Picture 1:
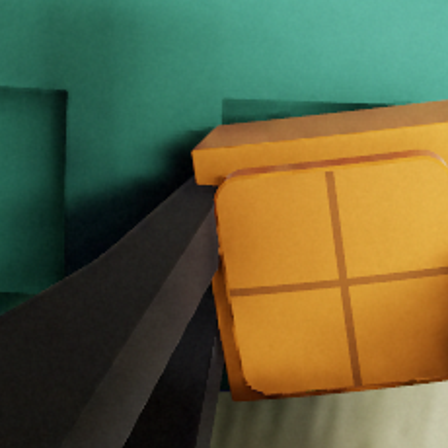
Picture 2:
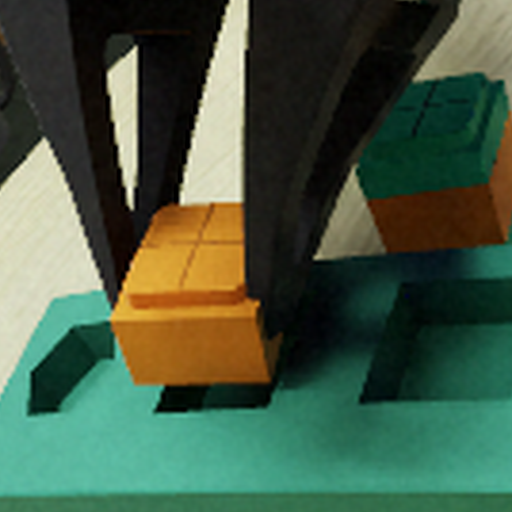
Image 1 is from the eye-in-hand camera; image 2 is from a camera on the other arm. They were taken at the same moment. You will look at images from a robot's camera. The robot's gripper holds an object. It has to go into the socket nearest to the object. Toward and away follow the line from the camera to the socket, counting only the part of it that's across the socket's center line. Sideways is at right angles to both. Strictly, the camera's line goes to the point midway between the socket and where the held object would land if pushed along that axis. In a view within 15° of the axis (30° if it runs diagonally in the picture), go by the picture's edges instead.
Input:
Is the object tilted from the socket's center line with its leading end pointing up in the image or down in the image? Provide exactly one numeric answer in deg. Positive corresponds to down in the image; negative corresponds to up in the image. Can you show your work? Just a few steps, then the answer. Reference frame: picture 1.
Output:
Leading end at (347, 227)
20 mm back along its center line: (344, 271)
If it were straight, that would be at (391, 261)
The difference has a component of 8.2 px down in the image
At about 8.27 px/mm, that's 8.2 / 8.27 = 1.0 mm
Its back end leans asin(1.0 / 20) = 3° that way, so its leading end points up in the image
So: -3
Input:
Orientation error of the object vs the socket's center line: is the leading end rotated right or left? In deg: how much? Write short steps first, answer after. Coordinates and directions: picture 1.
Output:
Leading end at (347, 227)
20 mm back along its center line: (344, 271)
If it were straight, that would be at (391, 261)
The difference has a component of 44.9 px left
At about 8.37 px/mm, that's 44.9 / 8.37 = 5.4 mm
Its back end leans asin(5.4 / 20) = 16° that way, so its leading end points right
So: Right, 16°
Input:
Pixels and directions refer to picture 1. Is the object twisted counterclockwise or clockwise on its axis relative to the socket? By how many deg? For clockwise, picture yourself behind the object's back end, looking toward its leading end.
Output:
Counterclockwise, 10°
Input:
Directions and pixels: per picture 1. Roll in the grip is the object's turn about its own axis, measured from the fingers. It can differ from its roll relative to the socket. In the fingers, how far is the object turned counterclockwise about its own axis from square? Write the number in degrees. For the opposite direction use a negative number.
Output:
10
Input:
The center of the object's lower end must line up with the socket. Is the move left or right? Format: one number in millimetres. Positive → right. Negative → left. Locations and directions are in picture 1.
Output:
-0.3
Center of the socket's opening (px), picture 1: (331, 215)
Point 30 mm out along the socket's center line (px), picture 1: (394, 265)
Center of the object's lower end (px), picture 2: (217, 327)
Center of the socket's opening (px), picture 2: (233, 350)
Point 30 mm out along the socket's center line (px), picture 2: (172, 254)
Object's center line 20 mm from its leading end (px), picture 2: (200, 258)
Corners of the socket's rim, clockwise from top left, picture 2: (204, 301), (317, 289), (268, 407), (152, 414)
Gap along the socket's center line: 7.5 mm
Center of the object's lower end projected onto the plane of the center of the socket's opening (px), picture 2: (232, 349)
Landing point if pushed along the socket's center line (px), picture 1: (333, 217)
